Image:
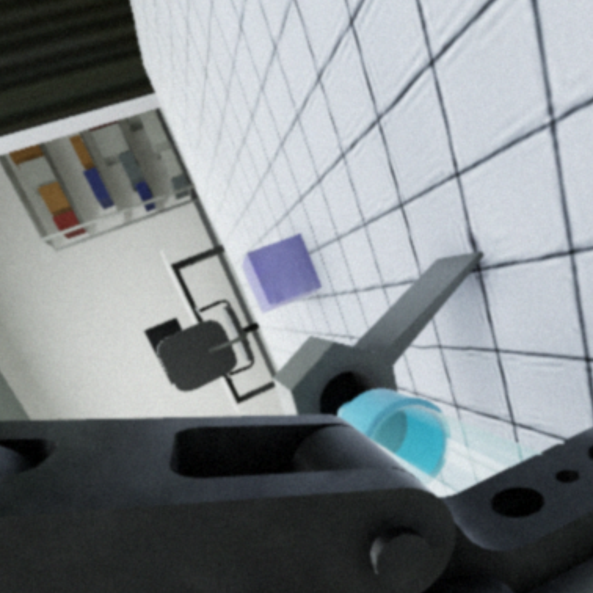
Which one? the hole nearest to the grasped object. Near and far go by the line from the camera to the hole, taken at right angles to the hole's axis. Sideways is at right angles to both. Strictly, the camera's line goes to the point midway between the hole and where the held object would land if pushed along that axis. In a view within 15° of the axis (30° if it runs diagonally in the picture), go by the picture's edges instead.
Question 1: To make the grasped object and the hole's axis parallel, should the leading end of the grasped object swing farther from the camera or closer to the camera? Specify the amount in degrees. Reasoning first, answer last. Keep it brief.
If it were straight, the grasped object would be seen about 26° from end-on
It's seen about 27° from end-on
Its tail end leans 27 - 26 = 1° farther from the camera, so its leading end points closer to the camera
=> 1° farther
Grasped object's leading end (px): [349, 414]
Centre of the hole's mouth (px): [349, 402]
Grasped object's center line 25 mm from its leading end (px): [375, 430]
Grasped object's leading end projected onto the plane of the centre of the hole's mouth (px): [345, 412]
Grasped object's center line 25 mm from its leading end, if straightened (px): [374, 431]
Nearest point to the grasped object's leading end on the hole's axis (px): [353, 405]
